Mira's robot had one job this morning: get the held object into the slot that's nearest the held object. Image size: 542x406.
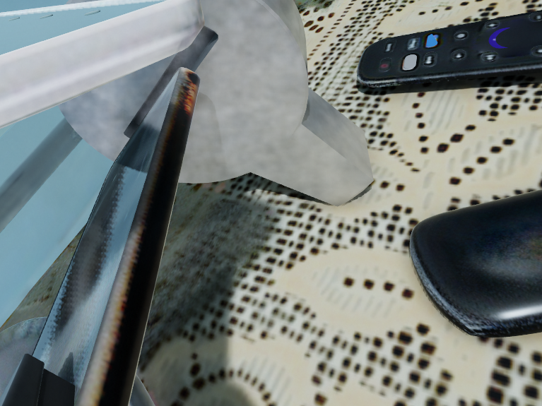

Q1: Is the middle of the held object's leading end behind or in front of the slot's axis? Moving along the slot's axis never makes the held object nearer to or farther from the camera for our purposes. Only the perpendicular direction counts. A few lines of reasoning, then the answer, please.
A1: Leading end at [151, 123], slot at [166, 90]
Gap along the axis ≈ 13.9 mm
Pushed straight in, it lands at [158, 106]
Its miss has a component of 17.5 px away from the viewer
Scale that way ≈ 1.57 px/mm
Offset = 17.5 / 1.57 = 11.1 mm
Answer: Behind

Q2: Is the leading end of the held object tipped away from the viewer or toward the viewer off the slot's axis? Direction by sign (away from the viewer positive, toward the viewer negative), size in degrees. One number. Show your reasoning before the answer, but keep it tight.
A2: Leading end at [151, 123]
50 mm back along its center line: [126, 198]
If it were straight, that would be at [123, 203]
The difference has a component of 5.9 px toward the viewer
At about 1.61 px/mm, that's 5.9 / 1.61 = 3.7 mm
Its back end leans asin(3.7 / 50) = 4° that way, so its leading end points away from the viewer
Answer: +4

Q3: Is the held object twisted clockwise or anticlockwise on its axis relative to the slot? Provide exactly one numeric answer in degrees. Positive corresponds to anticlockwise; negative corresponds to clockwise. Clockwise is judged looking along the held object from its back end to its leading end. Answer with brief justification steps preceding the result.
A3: Across its leading end, its midline runs from [142, 118] to [160, 128]
Matched to the slot, that would run from [142, 118] to [160, 128]
So it's rolled about 0°
Answer: 0

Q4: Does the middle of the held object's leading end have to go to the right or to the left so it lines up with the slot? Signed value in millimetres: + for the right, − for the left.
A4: +1.2

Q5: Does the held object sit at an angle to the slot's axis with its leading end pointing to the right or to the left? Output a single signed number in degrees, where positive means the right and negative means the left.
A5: 0

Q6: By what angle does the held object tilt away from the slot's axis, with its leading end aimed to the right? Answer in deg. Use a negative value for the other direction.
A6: 0
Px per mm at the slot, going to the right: 2.1
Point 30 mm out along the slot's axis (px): [152, 130]
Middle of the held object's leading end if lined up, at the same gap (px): [160, 107]
